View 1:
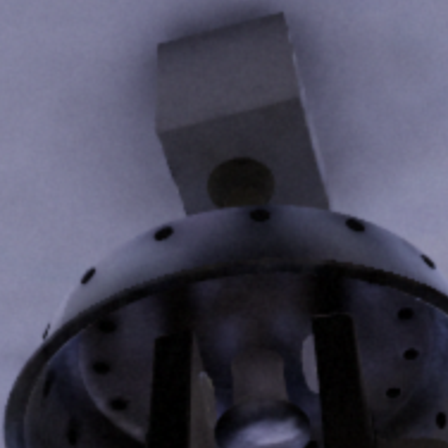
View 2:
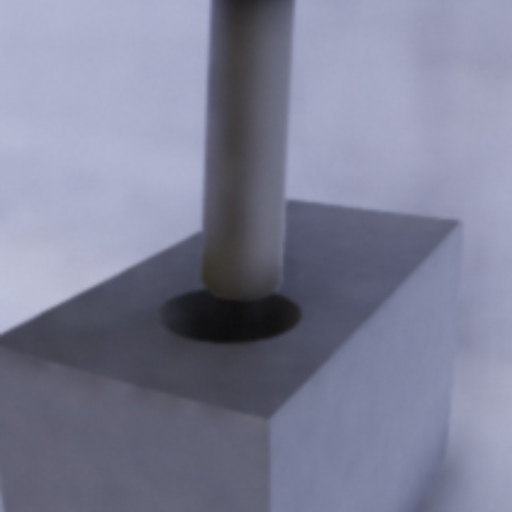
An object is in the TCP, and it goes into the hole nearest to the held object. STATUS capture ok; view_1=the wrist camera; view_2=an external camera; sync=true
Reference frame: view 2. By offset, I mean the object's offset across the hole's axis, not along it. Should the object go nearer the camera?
Yes

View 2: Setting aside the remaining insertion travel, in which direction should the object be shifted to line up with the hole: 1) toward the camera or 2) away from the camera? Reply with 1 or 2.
1

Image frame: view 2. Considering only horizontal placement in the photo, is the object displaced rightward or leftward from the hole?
It's displaced rightward.

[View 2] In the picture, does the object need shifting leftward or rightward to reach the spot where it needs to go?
It needs shifting leftward.

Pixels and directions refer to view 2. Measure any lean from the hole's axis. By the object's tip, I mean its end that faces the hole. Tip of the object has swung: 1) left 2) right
1

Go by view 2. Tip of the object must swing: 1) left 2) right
2

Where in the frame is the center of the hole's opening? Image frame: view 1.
x=241, y=186

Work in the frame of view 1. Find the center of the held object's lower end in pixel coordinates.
x=243, y=198

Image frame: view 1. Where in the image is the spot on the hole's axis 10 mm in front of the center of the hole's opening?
x=243, y=216

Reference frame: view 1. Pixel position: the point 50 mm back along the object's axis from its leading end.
x=259, y=393

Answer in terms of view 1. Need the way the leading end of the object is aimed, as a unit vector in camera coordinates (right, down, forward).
[-0.01, -0.66, 0.75]

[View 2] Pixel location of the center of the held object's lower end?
x=240, y=292

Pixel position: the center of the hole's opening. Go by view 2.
x=229, y=313

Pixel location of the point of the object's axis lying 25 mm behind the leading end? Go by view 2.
x=251, y=29

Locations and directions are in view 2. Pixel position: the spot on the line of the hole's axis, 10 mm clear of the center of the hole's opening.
x=228, y=212

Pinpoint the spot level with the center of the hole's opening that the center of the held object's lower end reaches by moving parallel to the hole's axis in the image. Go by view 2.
x=240, y=306

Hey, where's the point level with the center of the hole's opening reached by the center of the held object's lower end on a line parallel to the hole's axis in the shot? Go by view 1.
x=243, y=194
